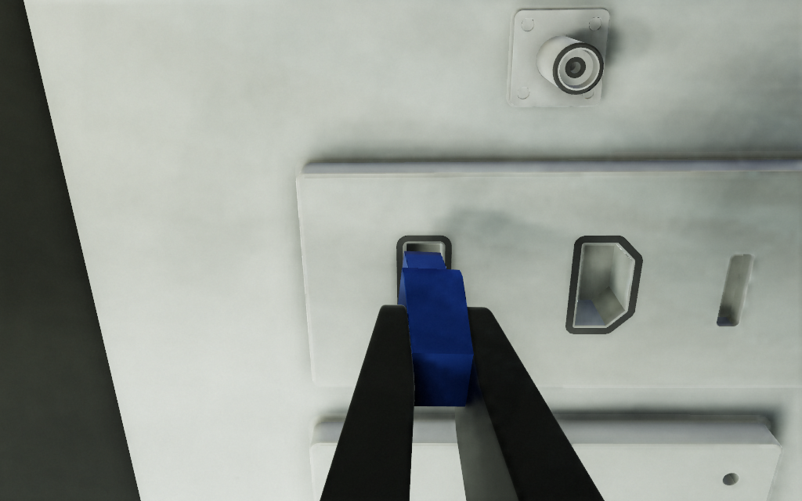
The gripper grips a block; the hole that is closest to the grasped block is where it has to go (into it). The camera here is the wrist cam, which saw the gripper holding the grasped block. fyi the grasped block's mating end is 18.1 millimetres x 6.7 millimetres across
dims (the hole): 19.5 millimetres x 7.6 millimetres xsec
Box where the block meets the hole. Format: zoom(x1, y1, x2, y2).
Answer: zoom(230, 160, 500, 430)
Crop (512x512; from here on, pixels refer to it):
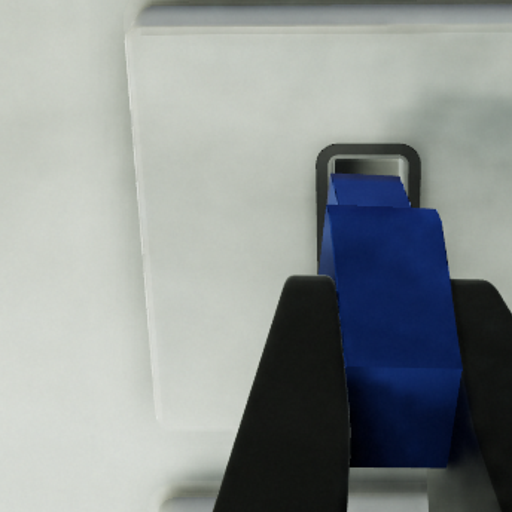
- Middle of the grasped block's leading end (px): (355, 258)
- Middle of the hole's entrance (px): (368, 241)
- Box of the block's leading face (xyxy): [312, 172, 400, 337]
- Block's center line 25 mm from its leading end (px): (396, 414)
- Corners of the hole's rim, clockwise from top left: (332, 159), (404, 159), (401, 318), (334, 318)
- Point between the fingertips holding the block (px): (366, 304)
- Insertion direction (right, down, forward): [0.02, -0.39, 0.92]
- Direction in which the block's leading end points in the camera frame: [-0.11, -0.42, 0.90]
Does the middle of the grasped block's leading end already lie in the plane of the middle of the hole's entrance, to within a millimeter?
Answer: No
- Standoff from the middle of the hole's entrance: 13 mm
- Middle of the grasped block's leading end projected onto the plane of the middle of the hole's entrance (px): (354, 201)
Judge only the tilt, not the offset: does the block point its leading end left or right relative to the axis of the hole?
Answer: Left
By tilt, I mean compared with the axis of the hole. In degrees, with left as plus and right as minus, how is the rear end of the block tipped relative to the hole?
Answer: -7°
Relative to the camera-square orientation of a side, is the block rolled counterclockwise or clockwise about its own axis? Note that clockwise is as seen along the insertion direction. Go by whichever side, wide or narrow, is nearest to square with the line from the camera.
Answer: Clockwise
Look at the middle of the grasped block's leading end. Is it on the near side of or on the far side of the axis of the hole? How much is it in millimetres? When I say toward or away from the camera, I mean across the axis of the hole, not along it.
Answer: Near side, 5 mm
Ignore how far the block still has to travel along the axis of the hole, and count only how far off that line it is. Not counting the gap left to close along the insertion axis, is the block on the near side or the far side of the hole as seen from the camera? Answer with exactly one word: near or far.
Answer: near
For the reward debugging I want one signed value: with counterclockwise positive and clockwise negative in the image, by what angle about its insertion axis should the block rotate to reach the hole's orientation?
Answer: 6°
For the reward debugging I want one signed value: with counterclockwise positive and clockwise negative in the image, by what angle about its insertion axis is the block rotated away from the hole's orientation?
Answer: -6°
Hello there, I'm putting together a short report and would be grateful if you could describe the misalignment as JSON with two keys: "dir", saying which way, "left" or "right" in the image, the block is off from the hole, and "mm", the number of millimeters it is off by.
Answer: {"dir": "left", "mm": 1}
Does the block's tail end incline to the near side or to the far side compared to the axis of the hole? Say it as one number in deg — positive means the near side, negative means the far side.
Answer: -2
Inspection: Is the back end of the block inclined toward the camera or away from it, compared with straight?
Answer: The back end is inclined 2° away from the camera.
